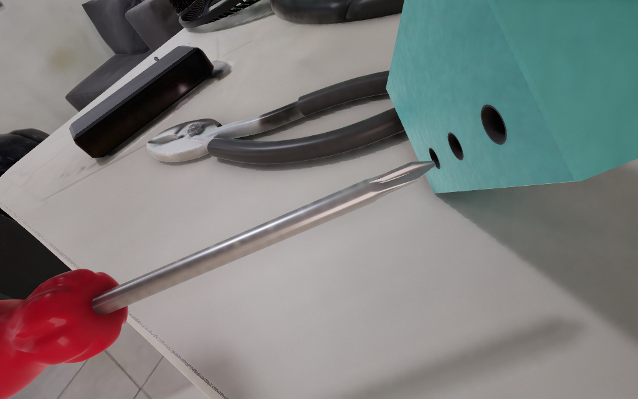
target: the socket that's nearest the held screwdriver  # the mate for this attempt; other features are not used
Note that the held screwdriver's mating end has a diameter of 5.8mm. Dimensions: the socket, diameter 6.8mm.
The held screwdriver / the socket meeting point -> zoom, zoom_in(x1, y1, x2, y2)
zoom_in(250, 0, 530, 280)
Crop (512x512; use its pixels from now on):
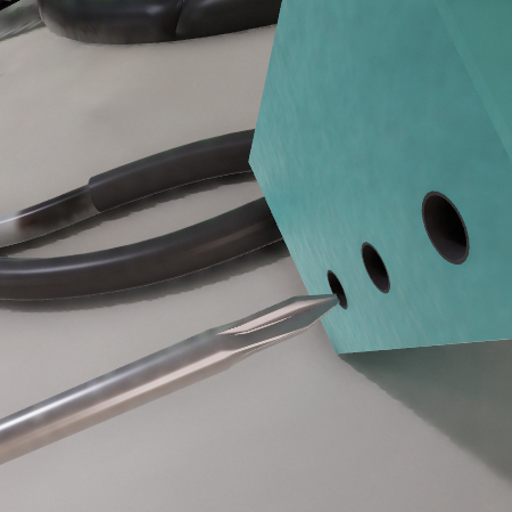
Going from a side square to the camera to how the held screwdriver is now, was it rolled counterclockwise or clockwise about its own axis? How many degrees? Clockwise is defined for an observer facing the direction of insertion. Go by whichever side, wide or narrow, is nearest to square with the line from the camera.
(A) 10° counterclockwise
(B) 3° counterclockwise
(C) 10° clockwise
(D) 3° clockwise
A
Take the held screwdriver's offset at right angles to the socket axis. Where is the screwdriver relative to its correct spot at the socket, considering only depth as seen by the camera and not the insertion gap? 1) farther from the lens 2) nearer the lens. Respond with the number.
2
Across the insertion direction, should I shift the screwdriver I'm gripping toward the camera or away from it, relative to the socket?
I should shift it away from the camera.
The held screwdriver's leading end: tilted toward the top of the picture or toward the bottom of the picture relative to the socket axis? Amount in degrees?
1° down
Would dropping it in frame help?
No
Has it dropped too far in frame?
Yes
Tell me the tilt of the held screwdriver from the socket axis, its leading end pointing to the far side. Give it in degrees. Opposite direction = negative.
1
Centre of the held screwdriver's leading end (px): (337, 298)
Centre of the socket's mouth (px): (375, 267)
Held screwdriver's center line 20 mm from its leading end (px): (190, 361)
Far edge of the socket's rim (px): (367, 271)
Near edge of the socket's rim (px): (383, 263)
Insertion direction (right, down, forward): [0.91, -0.40, -0.13]
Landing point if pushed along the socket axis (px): (398, 272)
